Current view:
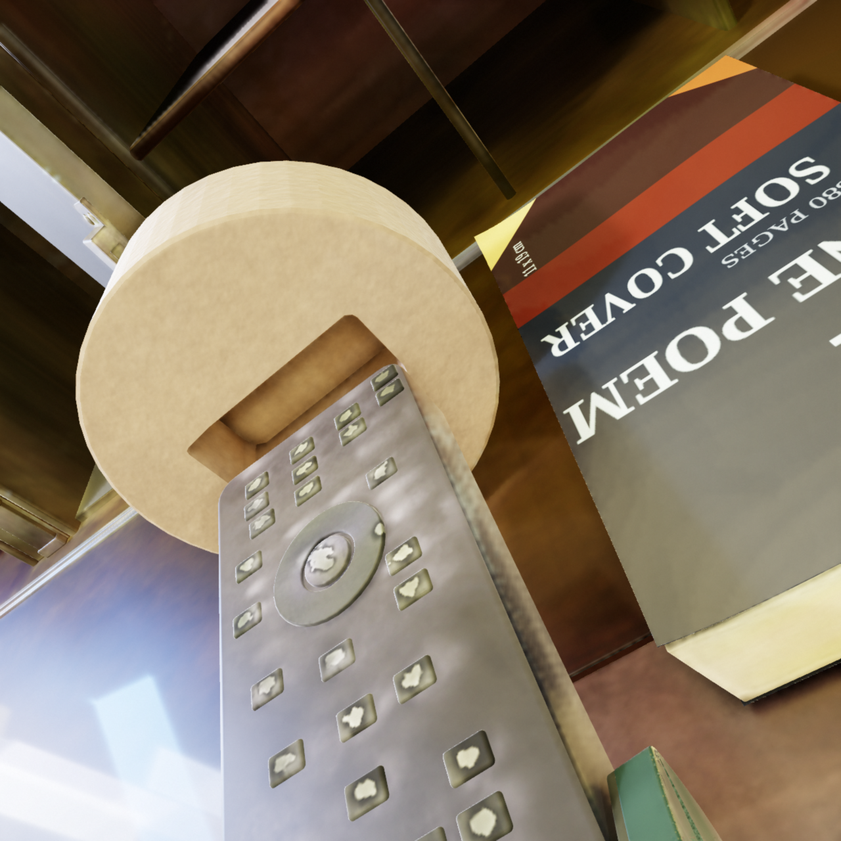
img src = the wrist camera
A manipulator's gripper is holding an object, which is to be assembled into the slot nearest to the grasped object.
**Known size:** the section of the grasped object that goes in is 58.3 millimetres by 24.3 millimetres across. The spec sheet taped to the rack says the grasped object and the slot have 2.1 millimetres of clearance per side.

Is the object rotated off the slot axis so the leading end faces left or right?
Left

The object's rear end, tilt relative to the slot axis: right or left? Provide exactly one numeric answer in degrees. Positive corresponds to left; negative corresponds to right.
-3

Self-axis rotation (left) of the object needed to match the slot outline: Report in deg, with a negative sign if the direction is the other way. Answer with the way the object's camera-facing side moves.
3

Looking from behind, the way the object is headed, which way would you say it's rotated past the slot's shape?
Clockwise.

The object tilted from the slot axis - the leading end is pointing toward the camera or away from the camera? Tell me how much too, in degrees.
0°

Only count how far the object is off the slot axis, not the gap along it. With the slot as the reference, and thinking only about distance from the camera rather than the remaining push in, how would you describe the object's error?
Closer to the camera than the target

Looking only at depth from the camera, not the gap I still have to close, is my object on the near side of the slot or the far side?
It's on the near side.
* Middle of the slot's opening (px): (299,414)
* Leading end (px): (331,448)
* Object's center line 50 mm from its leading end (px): (364,591)
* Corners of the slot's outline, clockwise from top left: (182,449), (350,310), (417,378), (256,503)
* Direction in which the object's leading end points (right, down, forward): [-0.23, -0.55, 0.80]
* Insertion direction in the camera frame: [-0.18, -0.55, 0.82]
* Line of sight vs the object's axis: 36°
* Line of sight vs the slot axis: 33°
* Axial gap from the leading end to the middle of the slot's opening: 20 mm
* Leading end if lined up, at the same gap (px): (302,454)
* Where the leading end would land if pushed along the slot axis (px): (326,408)
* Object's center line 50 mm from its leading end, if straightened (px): (349,593)
